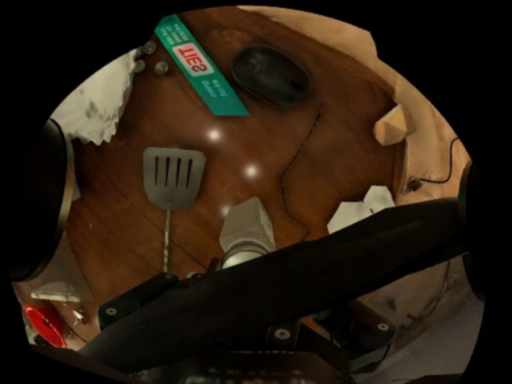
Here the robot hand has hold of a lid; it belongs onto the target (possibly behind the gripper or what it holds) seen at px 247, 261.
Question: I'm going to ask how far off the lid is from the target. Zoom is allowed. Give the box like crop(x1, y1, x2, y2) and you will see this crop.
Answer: crop(190, 220, 290, 320)
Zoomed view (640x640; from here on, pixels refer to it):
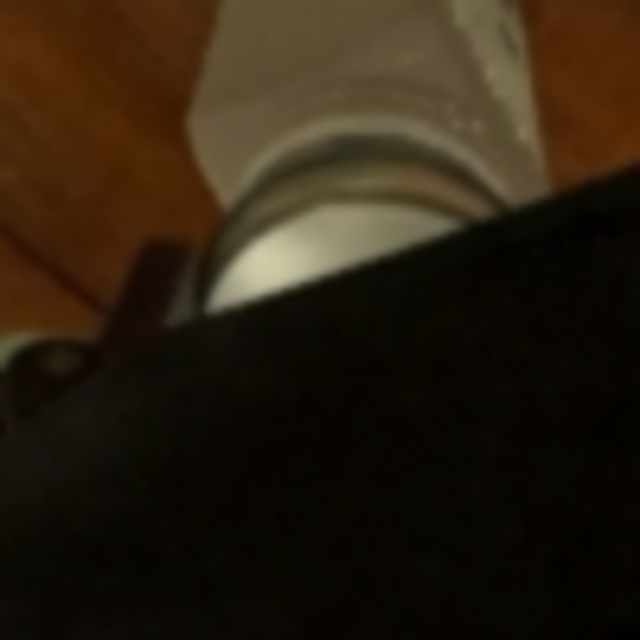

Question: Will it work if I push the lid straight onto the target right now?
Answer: Not yet. Swing the lid's rear end 4° further from the camera, pivoting on its leading end. Then push it straight on.
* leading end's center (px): (373, 309)
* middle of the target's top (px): (369, 263)
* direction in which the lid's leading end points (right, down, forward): [-0.01, -0.20, 0.98]
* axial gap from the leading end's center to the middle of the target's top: 10.3 mm
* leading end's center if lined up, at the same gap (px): (367, 307)
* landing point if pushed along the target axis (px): (374, 265)
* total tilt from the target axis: 4°
